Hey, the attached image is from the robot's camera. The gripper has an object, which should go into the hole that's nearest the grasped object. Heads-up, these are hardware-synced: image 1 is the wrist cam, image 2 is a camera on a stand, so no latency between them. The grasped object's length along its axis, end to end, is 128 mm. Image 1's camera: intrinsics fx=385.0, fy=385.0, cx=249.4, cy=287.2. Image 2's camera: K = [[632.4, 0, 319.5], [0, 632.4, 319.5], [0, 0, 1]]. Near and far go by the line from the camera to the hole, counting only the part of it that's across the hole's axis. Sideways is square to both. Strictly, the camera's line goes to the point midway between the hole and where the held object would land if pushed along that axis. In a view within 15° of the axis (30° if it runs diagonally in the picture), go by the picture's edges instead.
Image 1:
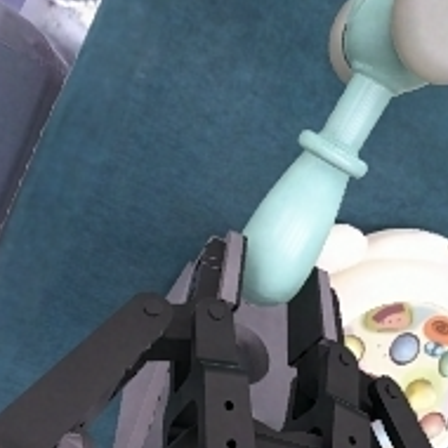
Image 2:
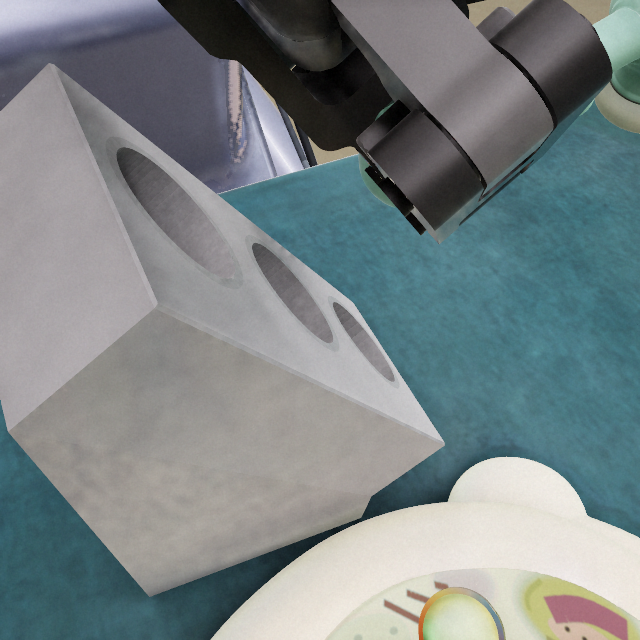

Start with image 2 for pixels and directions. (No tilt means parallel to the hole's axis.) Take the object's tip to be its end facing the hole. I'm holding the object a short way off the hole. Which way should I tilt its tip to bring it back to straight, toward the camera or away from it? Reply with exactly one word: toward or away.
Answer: away
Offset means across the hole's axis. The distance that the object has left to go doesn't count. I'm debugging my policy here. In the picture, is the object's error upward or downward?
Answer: Upward
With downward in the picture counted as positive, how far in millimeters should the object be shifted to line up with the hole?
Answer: +11.1 mm
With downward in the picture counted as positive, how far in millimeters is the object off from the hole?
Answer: -11.1 mm
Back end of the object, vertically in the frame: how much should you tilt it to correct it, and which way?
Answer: 10°, up
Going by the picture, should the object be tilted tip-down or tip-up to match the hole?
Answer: tip-down
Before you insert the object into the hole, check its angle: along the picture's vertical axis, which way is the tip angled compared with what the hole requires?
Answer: Up
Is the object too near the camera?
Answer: No
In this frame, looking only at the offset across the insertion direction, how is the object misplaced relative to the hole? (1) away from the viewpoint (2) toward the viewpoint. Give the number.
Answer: 1
